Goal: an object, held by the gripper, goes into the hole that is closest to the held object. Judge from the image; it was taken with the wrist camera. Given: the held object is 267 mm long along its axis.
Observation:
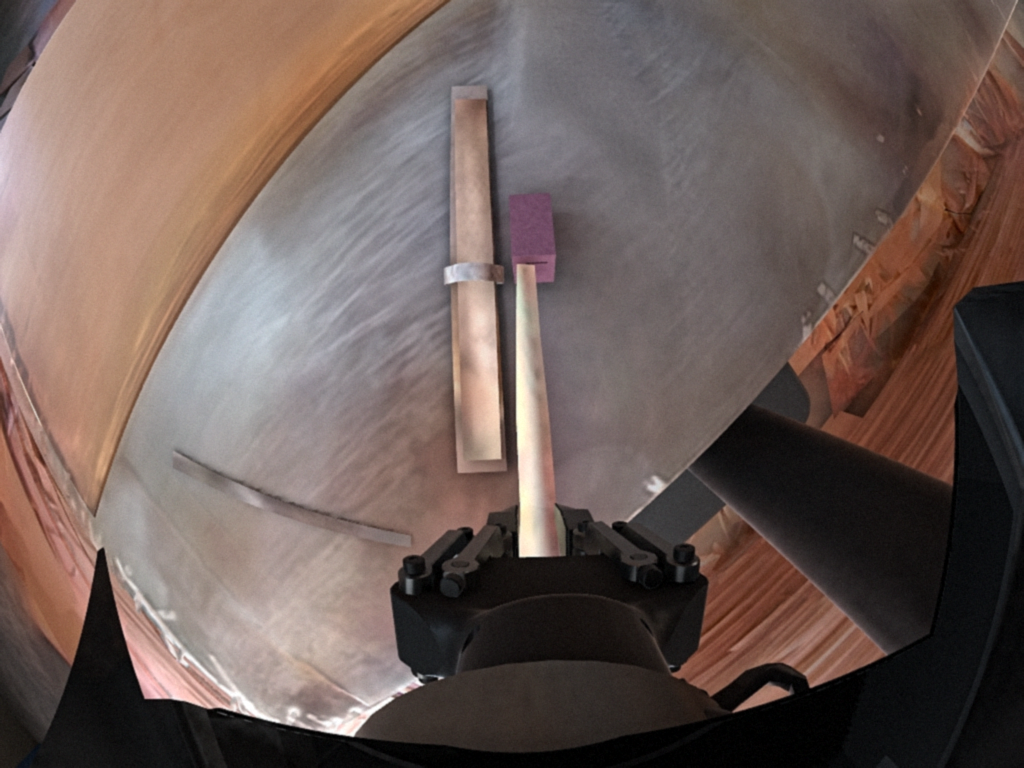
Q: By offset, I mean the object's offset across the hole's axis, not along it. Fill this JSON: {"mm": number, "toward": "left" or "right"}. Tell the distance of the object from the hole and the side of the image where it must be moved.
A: {"mm": 7.3, "toward": "right"}
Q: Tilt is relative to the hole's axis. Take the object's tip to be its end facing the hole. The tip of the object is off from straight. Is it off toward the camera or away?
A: away
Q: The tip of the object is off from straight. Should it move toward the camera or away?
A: toward
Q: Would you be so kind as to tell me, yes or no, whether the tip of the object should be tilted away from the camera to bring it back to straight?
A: No
